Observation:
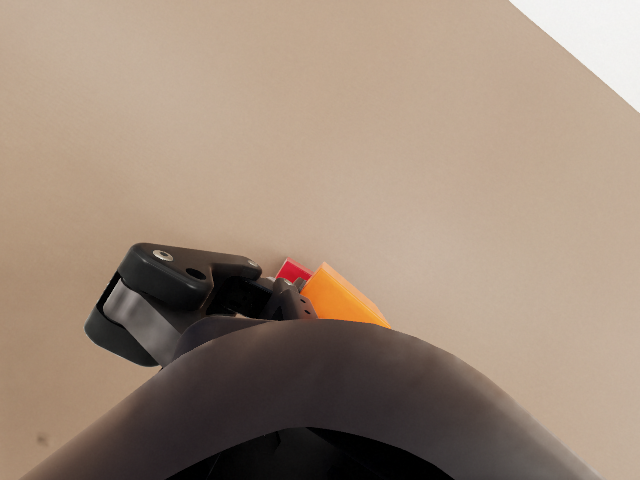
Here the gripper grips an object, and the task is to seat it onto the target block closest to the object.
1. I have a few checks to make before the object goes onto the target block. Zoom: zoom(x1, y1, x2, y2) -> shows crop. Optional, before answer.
zoom(220, 190, 450, 420)
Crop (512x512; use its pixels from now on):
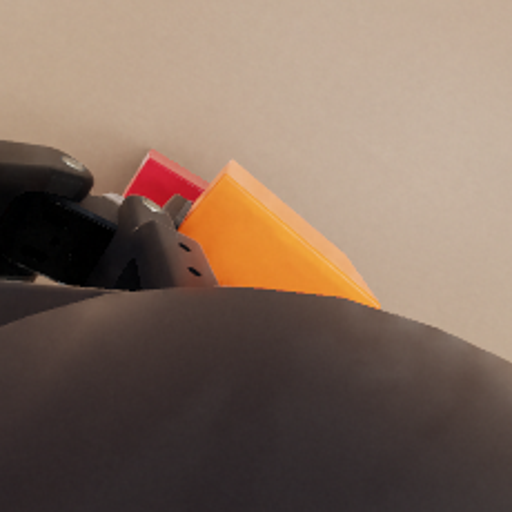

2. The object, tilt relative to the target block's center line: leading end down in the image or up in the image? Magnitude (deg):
0°

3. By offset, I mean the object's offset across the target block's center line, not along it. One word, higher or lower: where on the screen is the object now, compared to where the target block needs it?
lower

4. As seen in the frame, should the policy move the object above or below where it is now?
Above

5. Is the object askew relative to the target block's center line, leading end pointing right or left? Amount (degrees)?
Right, 9°

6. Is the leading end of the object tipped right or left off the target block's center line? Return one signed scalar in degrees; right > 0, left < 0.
9

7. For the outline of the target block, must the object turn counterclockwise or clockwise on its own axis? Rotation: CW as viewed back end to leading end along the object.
Counterclockwise

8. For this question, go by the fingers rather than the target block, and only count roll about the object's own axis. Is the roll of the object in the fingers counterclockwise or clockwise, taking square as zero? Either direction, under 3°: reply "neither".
Clockwise
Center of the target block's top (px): (171, 253)
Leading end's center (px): (240, 263)
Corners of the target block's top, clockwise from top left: (148, 155), (268, 228), (195, 351), (71, 280)
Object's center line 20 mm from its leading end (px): (239, 281)
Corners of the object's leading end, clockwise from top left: (231, 158), (347, 255), (249, 369), (136, 271)
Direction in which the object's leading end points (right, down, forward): [0.05, 0.01, 1.00]
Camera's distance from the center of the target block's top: 19.5 cm

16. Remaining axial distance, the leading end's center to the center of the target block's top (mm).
Unclear from nearly end-on: about 4 to 24 mm. A look from the side would settle it.
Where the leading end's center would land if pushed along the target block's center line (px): (237, 257)
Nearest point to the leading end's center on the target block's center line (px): (172, 260)
